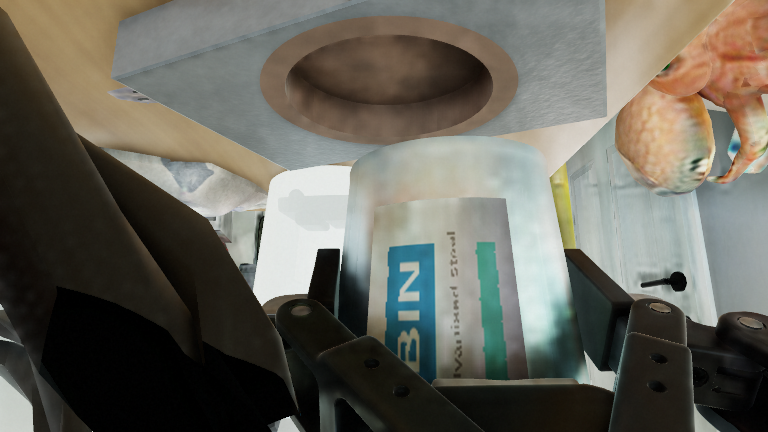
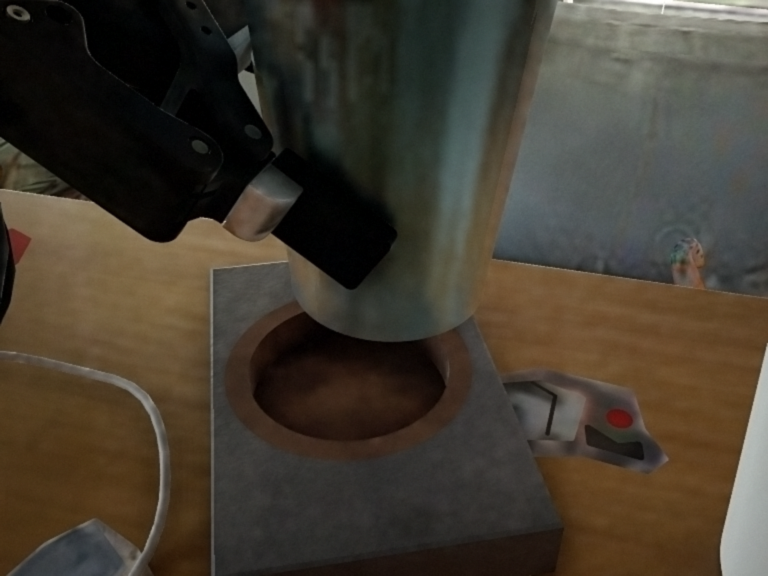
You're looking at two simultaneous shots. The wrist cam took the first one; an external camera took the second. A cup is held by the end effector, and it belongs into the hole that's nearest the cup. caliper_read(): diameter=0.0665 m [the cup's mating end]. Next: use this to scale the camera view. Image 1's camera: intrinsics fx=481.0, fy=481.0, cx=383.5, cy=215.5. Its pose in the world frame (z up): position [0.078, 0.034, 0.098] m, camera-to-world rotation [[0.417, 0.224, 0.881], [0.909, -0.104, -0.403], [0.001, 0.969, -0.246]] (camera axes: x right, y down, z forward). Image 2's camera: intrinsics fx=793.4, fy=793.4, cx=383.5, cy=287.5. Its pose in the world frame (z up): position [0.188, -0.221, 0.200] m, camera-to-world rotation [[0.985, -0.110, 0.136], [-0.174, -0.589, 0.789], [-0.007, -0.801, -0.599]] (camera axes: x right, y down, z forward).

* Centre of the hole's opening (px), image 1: x=388, y=96
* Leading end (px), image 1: x=446, y=171
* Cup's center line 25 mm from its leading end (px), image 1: x=449, y=244
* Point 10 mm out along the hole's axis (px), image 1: x=389, y=124
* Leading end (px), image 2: x=388, y=279
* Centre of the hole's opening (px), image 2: x=349, y=364
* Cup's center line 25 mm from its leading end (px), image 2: x=391, y=215
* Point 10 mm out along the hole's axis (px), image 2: x=348, y=342
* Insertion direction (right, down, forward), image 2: [0.01, 0.80, 0.60]
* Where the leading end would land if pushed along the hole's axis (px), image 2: x=389, y=332
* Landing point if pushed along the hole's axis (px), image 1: x=443, y=108

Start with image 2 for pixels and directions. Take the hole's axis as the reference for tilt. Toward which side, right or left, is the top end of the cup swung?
right

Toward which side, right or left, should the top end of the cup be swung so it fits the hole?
left

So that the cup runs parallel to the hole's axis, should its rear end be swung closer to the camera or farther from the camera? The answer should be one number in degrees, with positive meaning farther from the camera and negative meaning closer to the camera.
0

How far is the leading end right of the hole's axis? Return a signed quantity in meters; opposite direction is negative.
0.0138

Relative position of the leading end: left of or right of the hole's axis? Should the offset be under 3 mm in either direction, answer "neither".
Right

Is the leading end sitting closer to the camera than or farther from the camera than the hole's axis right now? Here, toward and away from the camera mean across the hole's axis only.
Farther

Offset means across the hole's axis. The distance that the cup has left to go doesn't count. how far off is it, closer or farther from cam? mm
farther, 16.1 mm
